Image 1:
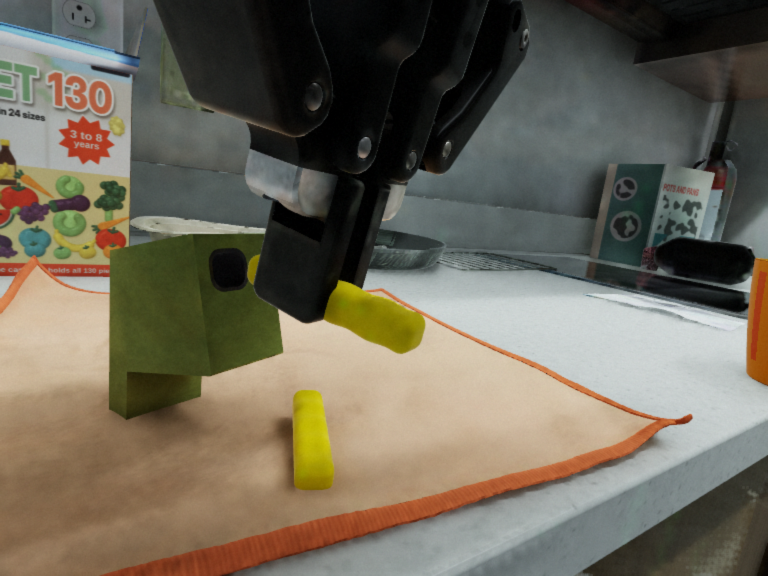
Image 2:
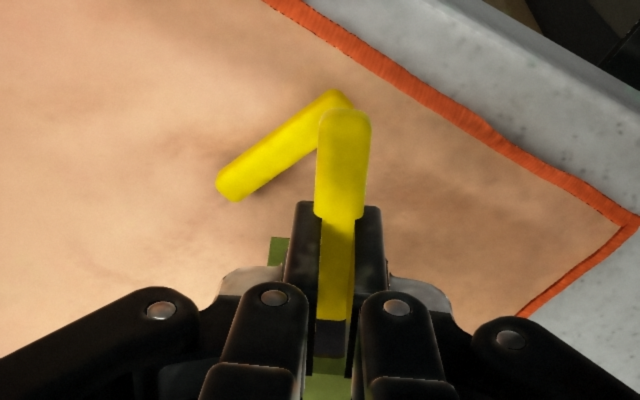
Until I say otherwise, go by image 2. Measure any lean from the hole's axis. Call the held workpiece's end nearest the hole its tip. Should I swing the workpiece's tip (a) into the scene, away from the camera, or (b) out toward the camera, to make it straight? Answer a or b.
a
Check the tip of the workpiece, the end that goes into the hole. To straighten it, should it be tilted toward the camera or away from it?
Away from it
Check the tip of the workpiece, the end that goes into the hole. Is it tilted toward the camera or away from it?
Toward the camera
